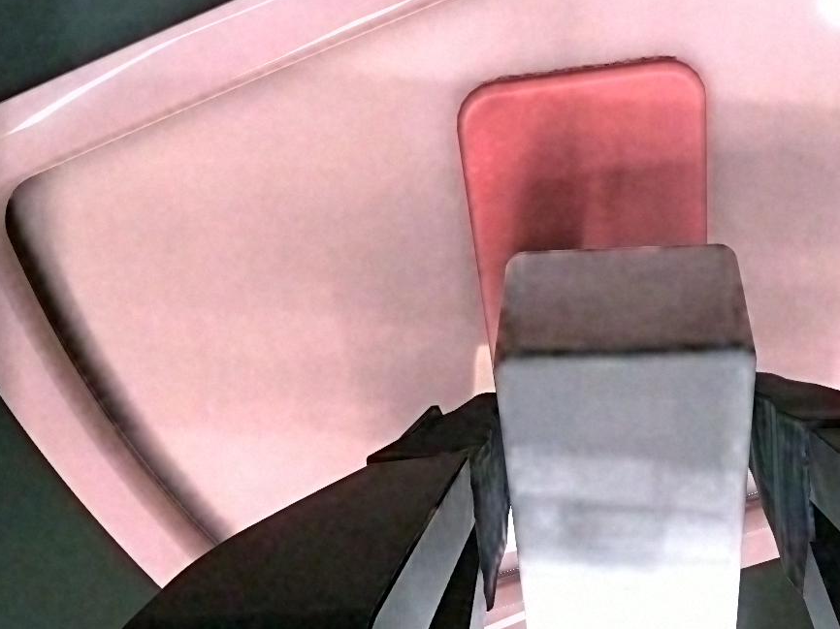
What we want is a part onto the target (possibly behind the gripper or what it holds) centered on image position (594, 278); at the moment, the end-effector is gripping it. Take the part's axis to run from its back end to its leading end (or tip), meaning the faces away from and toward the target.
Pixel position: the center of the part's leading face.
(624, 434)

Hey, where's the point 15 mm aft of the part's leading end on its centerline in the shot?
(627, 503)

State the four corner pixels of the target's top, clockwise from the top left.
(449, 91), (709, 56), (711, 428), (503, 454)

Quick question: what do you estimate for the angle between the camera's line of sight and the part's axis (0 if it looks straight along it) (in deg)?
43

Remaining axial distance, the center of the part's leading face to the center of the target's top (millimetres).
37 mm

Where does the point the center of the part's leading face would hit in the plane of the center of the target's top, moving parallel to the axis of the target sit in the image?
(594, 313)

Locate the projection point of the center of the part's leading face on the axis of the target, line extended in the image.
(626, 394)

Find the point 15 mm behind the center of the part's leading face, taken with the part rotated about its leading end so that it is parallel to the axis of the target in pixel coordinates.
(640, 497)

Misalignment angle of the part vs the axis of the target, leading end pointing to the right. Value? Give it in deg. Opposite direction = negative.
8

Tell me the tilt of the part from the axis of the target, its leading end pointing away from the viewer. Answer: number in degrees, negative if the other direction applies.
-3

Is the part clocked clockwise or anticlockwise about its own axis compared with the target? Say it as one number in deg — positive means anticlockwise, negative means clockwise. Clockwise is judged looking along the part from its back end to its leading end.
-1

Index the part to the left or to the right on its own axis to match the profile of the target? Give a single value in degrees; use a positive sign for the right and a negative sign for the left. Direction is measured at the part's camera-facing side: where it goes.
-1

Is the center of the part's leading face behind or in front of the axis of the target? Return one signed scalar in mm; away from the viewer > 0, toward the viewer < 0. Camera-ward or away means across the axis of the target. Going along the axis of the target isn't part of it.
7

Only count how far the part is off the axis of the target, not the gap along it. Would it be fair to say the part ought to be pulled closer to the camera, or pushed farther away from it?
pulled
